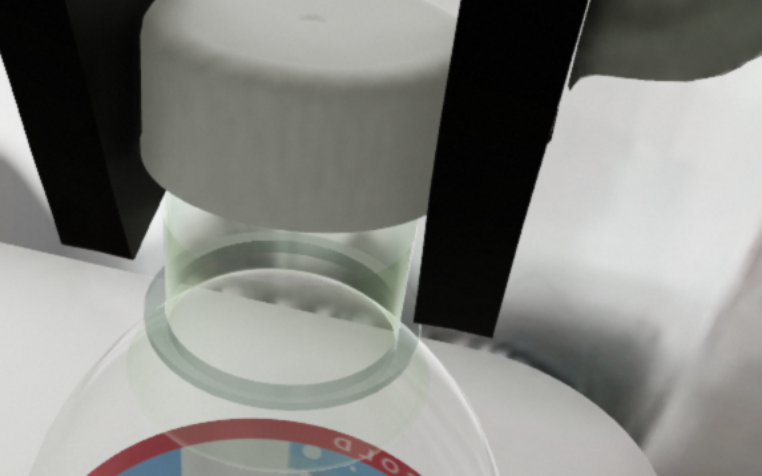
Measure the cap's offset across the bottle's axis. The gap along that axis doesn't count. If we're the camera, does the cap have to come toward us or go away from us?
away from us

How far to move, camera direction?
2.5 mm away from the camera.

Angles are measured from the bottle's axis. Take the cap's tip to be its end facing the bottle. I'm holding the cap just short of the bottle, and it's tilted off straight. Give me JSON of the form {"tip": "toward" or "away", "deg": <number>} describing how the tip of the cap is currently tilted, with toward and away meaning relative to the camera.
{"tip": "toward", "deg": 5}
